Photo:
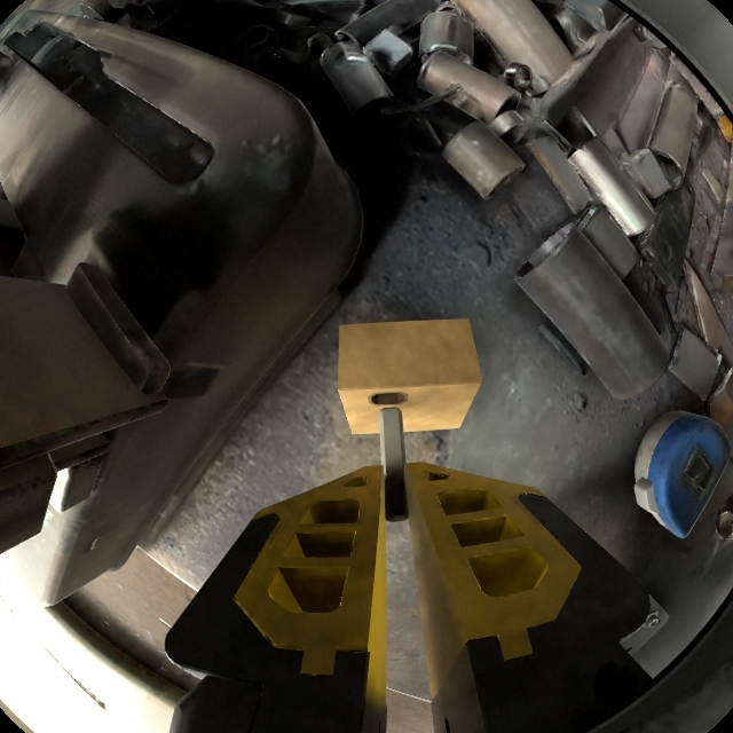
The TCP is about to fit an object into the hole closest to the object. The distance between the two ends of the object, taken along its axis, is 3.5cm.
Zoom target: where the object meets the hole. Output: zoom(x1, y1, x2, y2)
zoom(300, 340, 450, 490)
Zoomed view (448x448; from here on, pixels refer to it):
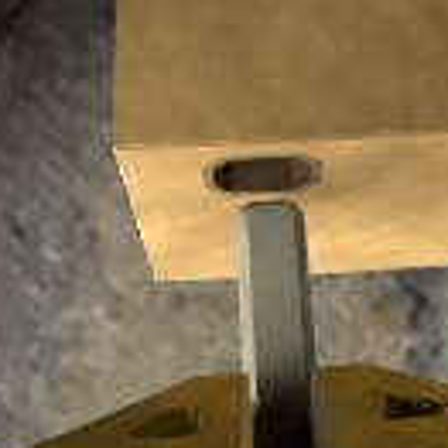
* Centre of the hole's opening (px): (262, 175)
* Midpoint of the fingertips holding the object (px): (281, 413)
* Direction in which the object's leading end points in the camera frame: [-0.03, -0.84, 0.54]
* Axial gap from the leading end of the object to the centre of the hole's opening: 3 mm
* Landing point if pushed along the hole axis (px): (267, 183)
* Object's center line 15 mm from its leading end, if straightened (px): (275, 343)

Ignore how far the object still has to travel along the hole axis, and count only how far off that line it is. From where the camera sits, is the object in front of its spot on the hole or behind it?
behind

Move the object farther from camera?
No

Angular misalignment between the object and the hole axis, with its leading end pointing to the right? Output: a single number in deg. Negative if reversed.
-1
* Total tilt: 2 degrees
